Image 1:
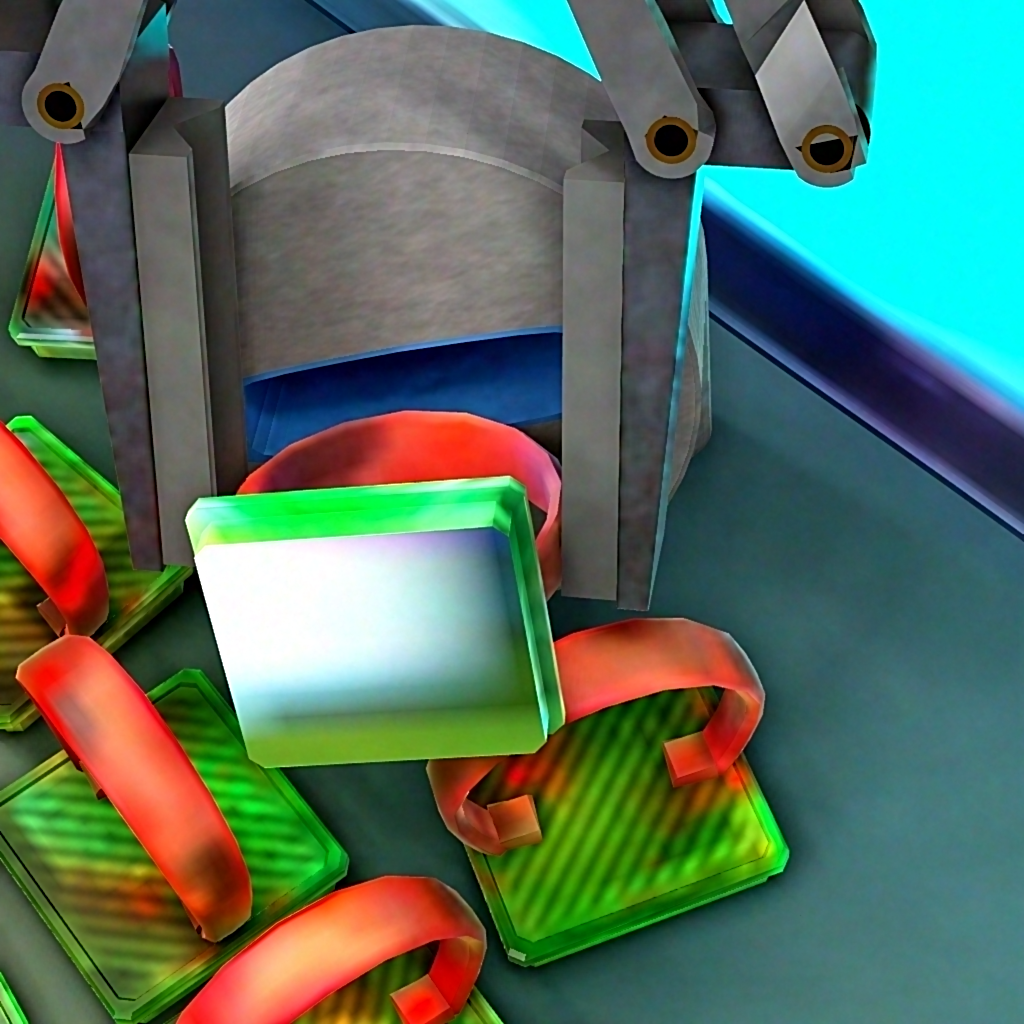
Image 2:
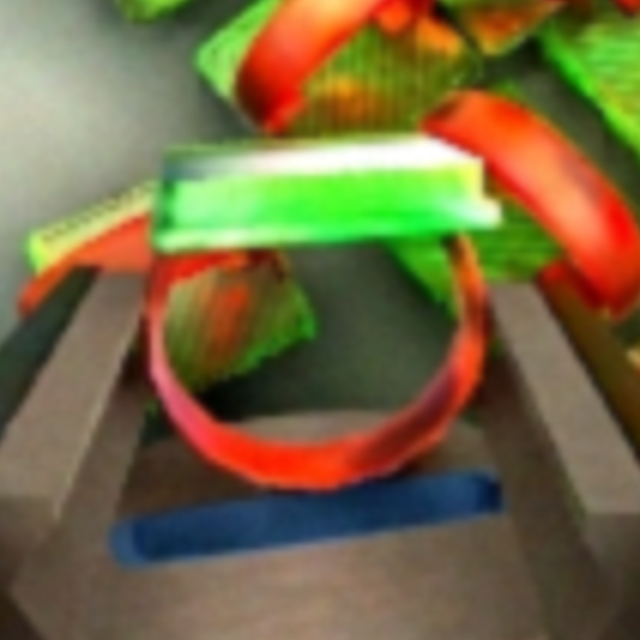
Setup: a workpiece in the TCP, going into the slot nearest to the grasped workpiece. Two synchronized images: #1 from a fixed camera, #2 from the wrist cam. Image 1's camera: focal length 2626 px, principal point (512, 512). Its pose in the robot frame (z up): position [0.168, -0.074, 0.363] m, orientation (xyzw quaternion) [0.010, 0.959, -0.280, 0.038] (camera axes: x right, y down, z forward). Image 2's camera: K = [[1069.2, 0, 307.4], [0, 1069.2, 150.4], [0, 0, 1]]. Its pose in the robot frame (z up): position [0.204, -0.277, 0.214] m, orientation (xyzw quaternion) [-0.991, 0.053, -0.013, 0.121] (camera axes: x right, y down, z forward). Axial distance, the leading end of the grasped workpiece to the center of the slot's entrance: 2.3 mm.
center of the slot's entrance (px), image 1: (414, 395)
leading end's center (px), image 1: (414, 440)
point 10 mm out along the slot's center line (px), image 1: (406, 436)
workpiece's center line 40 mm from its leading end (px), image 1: (381, 614)
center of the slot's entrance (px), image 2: (323, 513)
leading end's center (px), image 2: (322, 478)
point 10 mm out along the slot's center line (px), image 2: (320, 444)
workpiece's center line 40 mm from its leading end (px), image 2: (309, 208)
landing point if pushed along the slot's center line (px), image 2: (323, 494)
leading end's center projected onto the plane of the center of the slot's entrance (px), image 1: (416, 431)

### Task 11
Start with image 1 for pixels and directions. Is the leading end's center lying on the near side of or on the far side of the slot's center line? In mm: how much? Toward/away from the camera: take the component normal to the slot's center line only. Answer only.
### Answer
far side, 6.2 mm

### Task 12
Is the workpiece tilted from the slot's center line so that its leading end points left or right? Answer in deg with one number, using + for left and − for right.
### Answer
0

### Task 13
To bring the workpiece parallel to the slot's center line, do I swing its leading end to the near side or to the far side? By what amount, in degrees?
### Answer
near side, 1 deg

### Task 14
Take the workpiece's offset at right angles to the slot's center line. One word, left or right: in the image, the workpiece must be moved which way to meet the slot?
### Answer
left

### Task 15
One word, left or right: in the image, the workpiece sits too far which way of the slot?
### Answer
right

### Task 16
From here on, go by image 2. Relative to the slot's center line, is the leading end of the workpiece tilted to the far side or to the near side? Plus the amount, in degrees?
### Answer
far side, 1 deg

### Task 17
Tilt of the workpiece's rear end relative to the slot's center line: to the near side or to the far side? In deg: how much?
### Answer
near side, 1 deg
